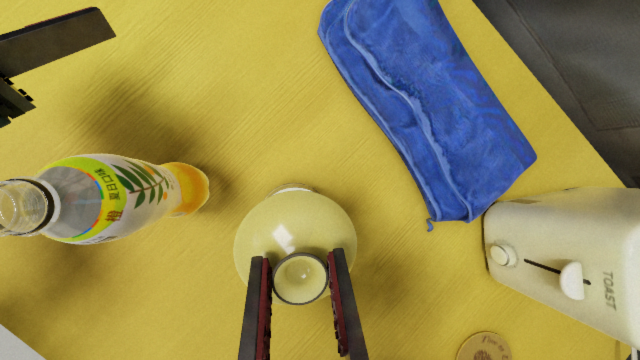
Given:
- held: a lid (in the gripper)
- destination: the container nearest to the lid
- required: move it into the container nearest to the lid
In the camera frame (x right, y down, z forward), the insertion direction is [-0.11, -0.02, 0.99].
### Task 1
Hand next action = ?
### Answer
Tilt the lid's rear end 9.0° up in the image, pivoting on its leading end. Shift the lid 13.3 mm down in the image. Then guide it straight in.
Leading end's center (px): (297, 249)
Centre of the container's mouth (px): (295, 225)
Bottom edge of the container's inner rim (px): (295, 262)
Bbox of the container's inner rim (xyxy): [257, 188, 331, 261]
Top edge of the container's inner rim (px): (295, 188)
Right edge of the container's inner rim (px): (331, 224)
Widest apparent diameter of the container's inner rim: 75 px
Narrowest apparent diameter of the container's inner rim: 72 px
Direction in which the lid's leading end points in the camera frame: [-0.14, -0.17, 0.97]
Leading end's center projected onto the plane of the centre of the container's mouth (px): (296, 214)
